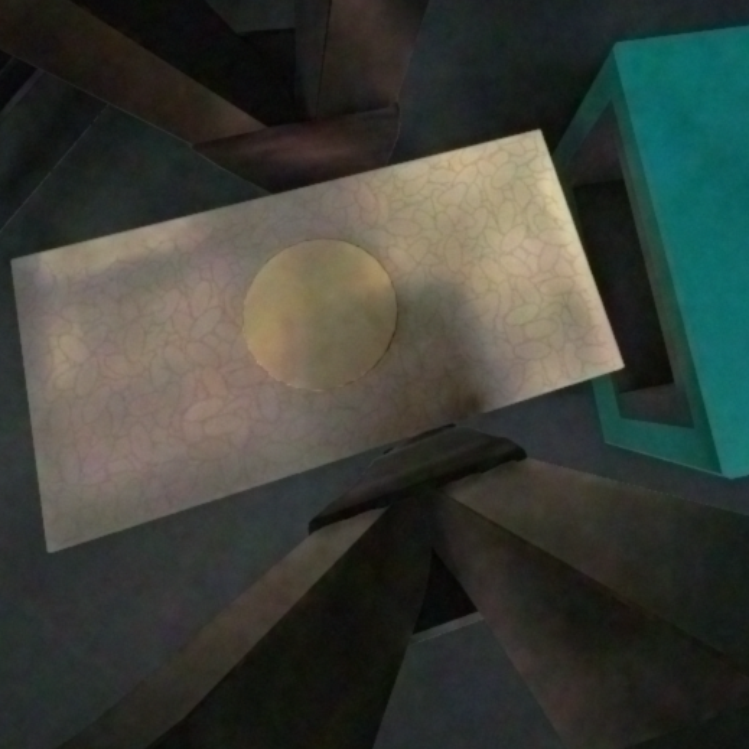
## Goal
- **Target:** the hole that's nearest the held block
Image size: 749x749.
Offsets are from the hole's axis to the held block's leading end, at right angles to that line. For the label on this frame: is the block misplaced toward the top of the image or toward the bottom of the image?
Top
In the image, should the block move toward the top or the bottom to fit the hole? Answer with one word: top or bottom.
bottom
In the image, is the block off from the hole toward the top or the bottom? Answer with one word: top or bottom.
top
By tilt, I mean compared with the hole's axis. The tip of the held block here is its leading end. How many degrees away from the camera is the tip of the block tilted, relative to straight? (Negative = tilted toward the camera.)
2°
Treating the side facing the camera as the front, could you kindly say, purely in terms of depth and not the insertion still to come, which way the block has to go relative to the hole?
Toward the front
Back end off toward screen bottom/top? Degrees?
Toward screen bottom, 6°
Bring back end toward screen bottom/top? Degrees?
Toward screen top, 6°
